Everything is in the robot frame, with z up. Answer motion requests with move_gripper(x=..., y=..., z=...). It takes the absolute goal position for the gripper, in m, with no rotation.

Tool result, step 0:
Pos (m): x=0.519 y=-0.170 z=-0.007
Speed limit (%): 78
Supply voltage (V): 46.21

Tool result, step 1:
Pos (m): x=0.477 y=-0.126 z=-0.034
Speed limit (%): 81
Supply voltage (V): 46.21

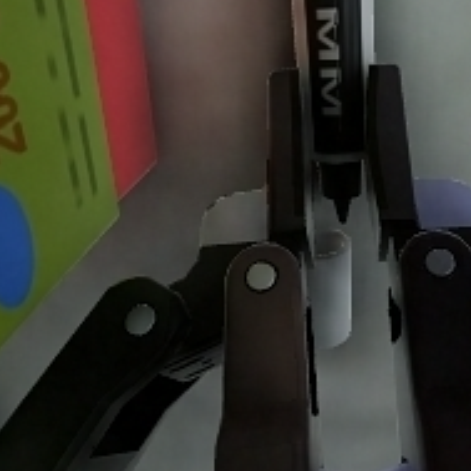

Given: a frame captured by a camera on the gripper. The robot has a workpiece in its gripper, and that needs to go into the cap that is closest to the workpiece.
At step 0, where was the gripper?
x=0.519 y=-0.170 z=-0.007
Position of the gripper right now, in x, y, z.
x=0.477 y=-0.126 z=-0.034
